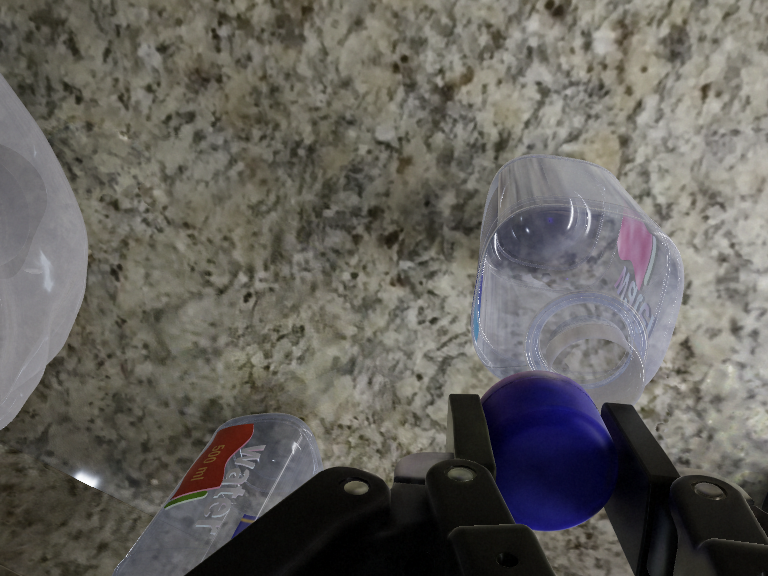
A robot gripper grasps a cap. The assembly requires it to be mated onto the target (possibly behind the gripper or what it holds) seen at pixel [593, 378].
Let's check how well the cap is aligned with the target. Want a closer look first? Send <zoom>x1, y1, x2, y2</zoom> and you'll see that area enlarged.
<zoom>420, 230, 740, 550</zoom>
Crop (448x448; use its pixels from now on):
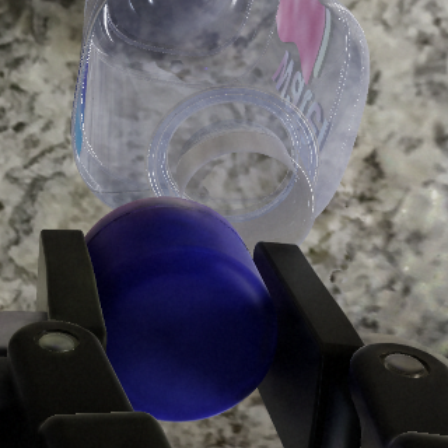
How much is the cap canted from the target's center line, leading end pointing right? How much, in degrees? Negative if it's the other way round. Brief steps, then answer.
Leading end at (160, 278)
20 mm back along its center line: (180, 339)
If it were straight, that would be at (167, 345)
The difference has a component of 13.9 px right
At about 6.63 px/mm, that's 13.9 / 6.63 = 2.1 mm
Its tail end leans asin(2.1 / 20) = 6° that way, so its leading end points left
Final answer: -6
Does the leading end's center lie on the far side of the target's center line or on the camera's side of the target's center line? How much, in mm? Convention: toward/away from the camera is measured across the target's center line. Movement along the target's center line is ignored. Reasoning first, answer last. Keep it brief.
Leading end at (160, 278), target at (243, 207)
Gap along the axis ≈ 12.3 mm
Pushed straight on, it lands at (156, 244)
Its miss has a component of 23.6 px away from the camera
Scale that way ≈ 4.95 px/mm
Offset = 23.6 / 4.95 = 4.8 mm
Final answer: Far side, 4.8 mm
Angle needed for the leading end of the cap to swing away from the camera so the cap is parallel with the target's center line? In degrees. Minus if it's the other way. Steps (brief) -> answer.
If it were straight, the cap would be seen about 30° from end-on
It's seen about 28° from end-on
Its tail end leans 30 - 28 = 2° towards the camera, so its leading end points away from the camera
Final answer: -2
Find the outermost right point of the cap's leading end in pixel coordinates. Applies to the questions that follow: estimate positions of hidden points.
(250, 261)
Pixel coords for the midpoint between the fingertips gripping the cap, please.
(160, 288)
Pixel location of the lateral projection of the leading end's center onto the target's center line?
(253, 240)
